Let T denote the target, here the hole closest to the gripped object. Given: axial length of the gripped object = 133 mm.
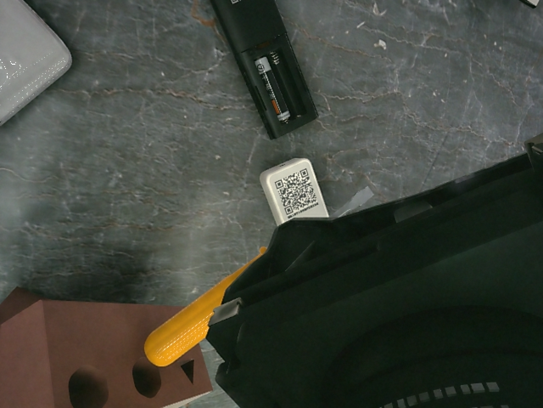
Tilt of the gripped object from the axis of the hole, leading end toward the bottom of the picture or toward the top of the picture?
down

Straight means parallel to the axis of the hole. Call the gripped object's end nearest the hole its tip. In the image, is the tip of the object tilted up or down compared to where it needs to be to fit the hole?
down

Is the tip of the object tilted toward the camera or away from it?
toward
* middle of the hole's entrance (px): (147, 377)
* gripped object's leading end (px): (149, 356)
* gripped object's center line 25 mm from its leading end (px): (194, 322)
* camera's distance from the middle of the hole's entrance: 19.1 cm
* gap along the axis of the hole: 4.9 mm
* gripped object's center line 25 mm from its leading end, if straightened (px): (192, 333)
